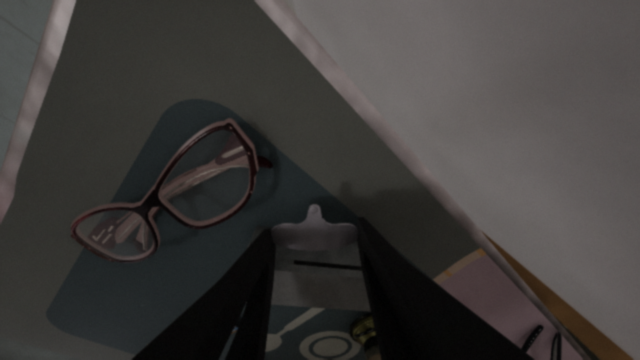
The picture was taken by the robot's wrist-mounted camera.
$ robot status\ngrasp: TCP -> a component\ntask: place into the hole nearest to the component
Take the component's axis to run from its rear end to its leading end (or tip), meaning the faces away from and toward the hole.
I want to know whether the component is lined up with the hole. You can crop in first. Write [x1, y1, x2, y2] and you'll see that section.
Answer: [200, 130, 430, 360]
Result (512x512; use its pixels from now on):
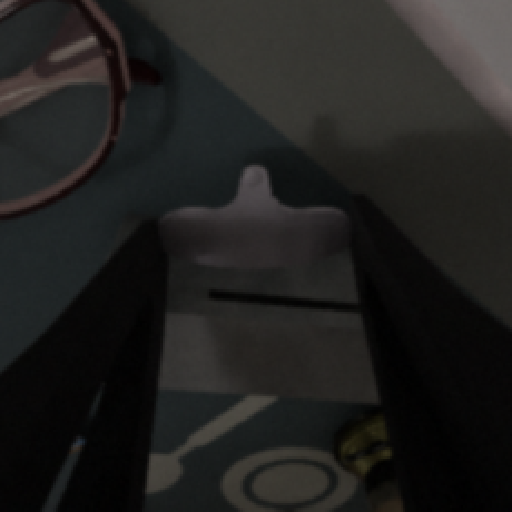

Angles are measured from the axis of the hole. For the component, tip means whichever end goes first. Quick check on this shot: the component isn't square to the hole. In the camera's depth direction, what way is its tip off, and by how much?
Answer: Away from the camera, 1.8°

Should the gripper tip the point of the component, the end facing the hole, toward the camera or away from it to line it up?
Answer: Toward the camera

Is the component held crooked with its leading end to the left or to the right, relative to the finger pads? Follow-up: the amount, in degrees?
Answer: 5.0 degrees left

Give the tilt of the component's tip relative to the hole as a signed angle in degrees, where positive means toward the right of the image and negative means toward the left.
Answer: +8.5°

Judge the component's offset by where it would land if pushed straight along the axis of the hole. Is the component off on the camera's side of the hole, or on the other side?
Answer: the camera's side

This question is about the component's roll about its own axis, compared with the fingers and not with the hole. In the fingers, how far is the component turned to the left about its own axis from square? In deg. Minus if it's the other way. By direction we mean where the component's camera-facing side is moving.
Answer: -0.2
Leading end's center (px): (254, 266)
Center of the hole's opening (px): (291, 302)
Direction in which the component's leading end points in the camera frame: [-0.02, 0.90, 0.43]
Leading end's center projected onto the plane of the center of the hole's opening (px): (241, 326)
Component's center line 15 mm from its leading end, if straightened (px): (265, 215)
